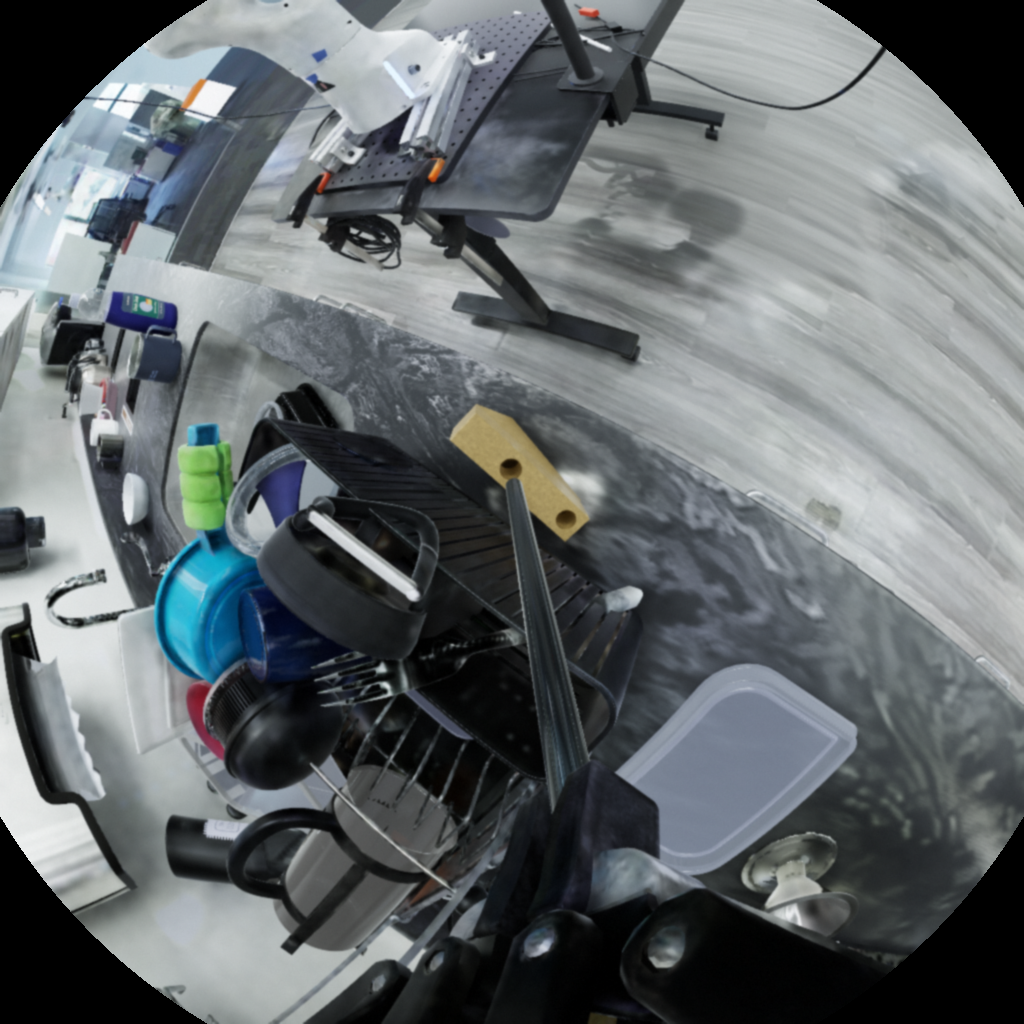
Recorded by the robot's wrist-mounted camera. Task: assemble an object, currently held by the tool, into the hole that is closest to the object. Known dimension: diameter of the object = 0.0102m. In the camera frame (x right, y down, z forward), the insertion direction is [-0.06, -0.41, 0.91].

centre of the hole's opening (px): (510,469)
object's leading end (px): (513,486)
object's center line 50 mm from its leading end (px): (520,521)
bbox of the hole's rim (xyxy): [499, 458, 522, 480]
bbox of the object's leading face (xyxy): [505, 478, 522, 494]
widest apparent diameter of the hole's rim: 23 px
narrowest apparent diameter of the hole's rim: 21 px
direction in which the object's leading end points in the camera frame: [-0.06, -0.40, 0.91]
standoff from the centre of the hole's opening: 11.3 mm
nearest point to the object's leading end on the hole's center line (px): (511,475)
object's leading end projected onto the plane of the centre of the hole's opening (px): (512,479)
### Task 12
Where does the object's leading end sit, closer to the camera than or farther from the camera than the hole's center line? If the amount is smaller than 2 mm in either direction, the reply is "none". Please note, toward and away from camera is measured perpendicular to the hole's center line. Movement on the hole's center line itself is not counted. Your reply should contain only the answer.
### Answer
farther
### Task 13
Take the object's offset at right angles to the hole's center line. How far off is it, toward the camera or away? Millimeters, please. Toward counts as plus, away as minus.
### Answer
-6.9 mm
